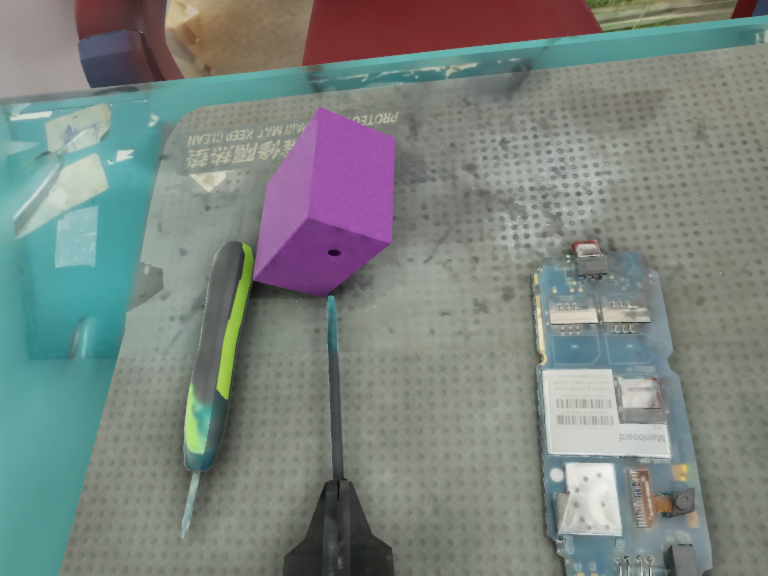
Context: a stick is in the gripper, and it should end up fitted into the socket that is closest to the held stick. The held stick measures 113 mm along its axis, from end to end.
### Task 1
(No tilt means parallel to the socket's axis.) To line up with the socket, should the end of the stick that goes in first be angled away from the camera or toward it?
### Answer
away
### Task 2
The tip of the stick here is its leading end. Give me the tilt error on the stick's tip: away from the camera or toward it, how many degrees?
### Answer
Toward the camera, 5°
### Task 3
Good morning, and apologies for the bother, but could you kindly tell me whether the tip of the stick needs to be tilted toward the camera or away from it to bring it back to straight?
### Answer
Away
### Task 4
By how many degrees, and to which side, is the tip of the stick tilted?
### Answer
7° to the left
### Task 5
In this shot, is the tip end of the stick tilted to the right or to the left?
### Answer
It's tilted to the left.
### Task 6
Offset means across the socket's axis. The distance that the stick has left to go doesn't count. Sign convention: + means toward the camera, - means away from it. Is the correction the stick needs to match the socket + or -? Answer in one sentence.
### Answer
The correction is +.
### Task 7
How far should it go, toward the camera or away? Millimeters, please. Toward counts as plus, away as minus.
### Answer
+8.3 mm
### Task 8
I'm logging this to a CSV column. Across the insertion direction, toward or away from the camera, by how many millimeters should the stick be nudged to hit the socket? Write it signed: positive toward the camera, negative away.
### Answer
8.3
